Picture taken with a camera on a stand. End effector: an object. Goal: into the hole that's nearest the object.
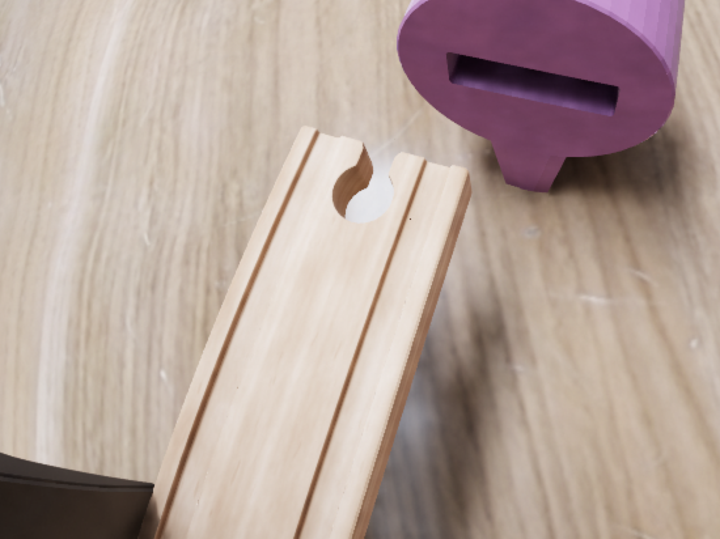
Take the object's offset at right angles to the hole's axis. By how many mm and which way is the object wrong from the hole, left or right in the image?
25.1 mm left
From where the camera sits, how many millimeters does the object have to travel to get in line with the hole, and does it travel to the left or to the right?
25.1 mm, to the right
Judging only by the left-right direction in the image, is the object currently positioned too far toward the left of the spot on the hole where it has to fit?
Yes
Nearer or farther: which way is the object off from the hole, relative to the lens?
Farther
